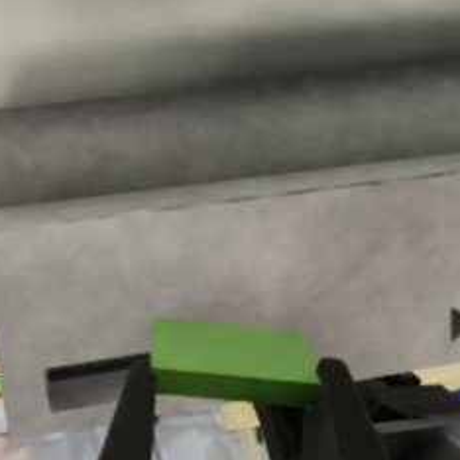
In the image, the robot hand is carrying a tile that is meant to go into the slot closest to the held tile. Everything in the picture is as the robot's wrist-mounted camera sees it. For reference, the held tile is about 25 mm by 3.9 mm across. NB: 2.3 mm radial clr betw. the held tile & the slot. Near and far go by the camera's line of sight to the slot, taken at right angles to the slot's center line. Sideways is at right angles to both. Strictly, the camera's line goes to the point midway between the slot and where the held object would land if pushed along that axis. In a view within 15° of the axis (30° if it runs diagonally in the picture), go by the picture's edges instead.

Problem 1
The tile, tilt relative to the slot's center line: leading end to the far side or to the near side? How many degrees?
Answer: far side, 5°
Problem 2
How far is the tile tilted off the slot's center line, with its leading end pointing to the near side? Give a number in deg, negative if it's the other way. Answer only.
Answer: -5
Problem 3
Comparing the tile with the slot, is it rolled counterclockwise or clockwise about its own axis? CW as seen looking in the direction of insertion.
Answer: clockwise
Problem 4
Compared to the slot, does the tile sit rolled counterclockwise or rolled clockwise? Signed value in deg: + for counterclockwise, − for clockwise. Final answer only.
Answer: -12
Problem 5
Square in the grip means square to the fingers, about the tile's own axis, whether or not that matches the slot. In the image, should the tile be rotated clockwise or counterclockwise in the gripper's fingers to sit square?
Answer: counterclockwise
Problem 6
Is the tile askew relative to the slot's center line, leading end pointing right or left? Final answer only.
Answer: right
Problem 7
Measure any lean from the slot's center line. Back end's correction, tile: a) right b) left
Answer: a
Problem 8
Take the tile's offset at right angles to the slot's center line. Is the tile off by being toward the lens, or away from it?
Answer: Toward the lens, 4.1 mm.
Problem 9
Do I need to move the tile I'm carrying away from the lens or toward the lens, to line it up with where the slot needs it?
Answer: I need to move it away from the lens.
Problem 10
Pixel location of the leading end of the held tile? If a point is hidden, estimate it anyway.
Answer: x=227, y=334
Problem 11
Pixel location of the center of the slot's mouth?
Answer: x=129, y=377
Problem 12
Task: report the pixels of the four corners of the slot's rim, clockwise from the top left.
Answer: x=42, y=369, x=208, y=343, x=212, y=385, x=50, y=413
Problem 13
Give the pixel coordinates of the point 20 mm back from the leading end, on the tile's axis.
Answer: x=236, y=376
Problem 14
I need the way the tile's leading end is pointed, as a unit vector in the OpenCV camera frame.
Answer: [-0.08, -0.29, 0.95]
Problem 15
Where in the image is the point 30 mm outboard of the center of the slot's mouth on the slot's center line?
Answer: x=152, y=452
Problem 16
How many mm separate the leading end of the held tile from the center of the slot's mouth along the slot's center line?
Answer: 11.2 mm
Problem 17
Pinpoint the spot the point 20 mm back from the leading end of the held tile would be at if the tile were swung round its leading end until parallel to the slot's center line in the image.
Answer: x=257, y=378
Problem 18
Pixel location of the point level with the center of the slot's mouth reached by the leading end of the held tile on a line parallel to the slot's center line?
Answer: x=213, y=314
